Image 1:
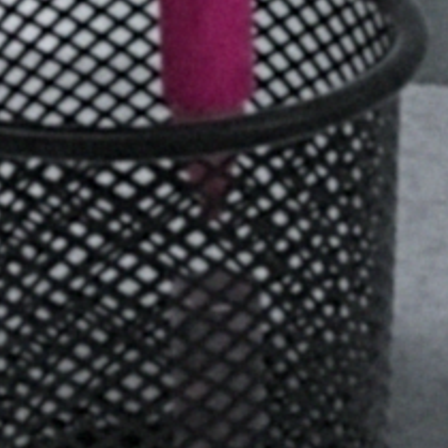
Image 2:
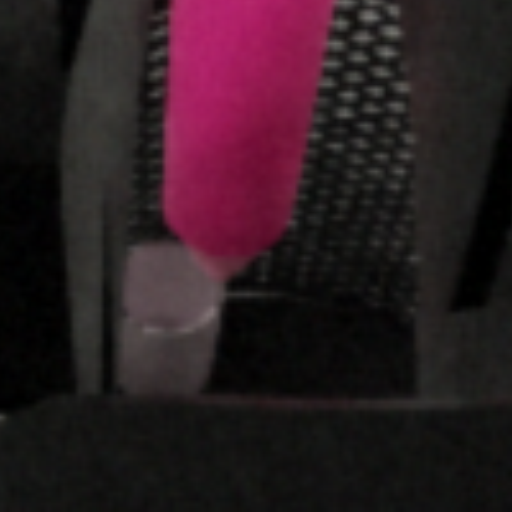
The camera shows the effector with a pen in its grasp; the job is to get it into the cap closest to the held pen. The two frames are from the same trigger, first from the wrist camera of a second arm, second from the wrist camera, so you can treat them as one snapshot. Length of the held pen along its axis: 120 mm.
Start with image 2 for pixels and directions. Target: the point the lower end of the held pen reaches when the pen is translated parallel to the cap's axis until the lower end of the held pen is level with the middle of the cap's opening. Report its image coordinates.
(211, 317)
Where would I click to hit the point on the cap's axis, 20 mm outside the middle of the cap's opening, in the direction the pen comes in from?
(172, 232)
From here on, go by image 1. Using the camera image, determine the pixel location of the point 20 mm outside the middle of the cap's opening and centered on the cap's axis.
(214, 185)
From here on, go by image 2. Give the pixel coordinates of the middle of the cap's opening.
(167, 286)
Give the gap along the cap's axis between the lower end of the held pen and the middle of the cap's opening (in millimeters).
17.6
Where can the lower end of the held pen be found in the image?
(218, 271)
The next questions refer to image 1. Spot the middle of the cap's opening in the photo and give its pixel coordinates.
(215, 288)
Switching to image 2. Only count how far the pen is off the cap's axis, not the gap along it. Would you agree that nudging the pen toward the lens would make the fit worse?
Yes
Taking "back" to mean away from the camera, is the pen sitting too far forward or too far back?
too far forward
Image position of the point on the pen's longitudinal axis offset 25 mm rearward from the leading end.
(228, 194)
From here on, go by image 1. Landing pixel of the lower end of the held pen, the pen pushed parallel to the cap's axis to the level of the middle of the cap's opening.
(213, 309)
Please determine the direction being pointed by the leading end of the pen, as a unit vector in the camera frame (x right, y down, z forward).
[0.03, 0.94, 0.33]
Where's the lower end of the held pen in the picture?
(211, 217)
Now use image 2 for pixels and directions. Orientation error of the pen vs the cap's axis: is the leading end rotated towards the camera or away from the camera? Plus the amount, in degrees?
0°
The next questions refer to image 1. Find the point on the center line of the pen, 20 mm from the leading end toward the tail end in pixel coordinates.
(208, 108)
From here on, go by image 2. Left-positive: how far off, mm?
-6.7 mm
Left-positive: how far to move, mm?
6.7 mm
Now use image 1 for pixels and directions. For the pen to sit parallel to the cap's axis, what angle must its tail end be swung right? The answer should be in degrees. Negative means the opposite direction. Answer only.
1
